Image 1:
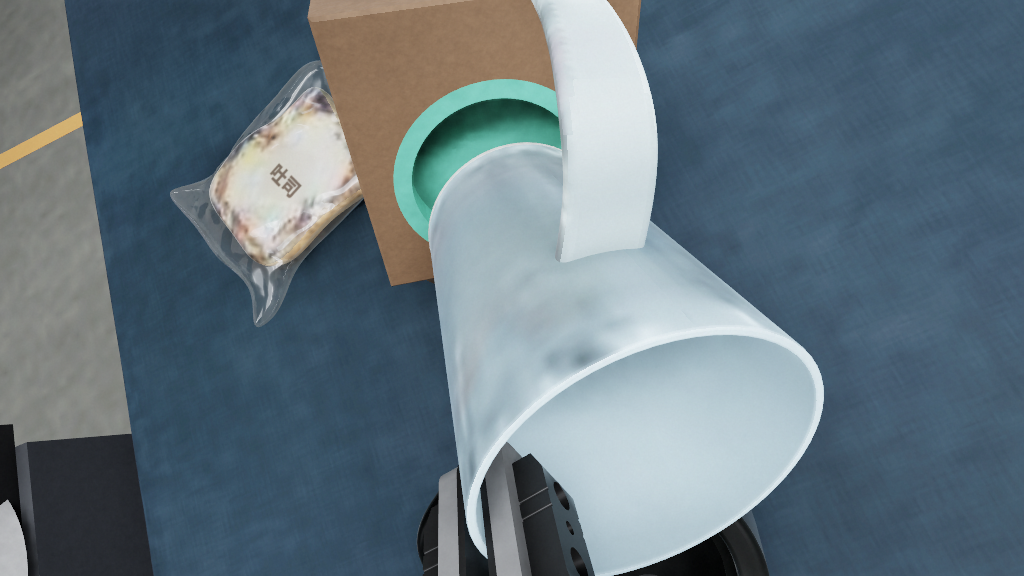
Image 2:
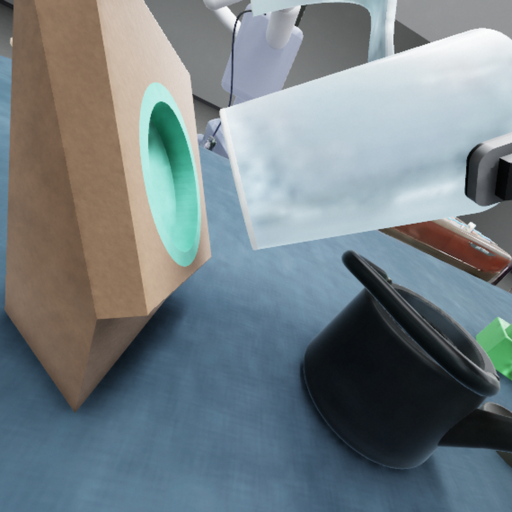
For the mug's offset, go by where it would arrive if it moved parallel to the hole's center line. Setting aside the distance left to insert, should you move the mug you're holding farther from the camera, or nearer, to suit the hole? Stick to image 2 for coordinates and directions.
Nearer

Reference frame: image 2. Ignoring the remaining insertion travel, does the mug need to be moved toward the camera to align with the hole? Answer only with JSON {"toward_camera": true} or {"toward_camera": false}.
{"toward_camera": true}

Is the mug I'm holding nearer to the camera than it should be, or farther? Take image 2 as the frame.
It's farther than it should be.

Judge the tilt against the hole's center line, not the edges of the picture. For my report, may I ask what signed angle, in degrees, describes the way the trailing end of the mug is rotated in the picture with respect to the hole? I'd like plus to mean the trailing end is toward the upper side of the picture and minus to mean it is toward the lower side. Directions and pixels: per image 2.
+8°

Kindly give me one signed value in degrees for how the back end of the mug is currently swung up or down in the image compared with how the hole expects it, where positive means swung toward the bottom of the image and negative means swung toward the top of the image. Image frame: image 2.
-8°

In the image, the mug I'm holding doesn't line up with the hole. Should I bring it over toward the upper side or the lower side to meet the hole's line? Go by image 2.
upper

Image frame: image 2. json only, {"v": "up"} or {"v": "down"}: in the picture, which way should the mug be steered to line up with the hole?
{"v": "up"}

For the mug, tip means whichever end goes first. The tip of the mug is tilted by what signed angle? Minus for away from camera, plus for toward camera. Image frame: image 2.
+4°
